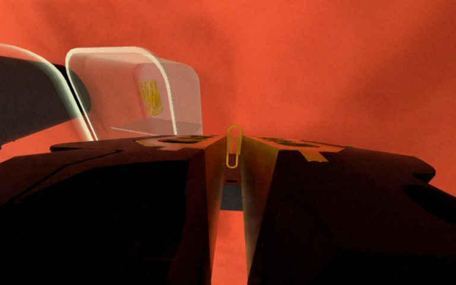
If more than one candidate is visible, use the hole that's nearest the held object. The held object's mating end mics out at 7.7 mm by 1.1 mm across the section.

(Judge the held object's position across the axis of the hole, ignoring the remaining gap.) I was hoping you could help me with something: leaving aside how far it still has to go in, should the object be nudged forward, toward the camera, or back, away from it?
back

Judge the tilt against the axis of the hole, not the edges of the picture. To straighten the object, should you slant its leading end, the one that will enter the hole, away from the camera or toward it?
toward

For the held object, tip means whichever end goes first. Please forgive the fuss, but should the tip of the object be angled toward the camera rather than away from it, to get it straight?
Yes
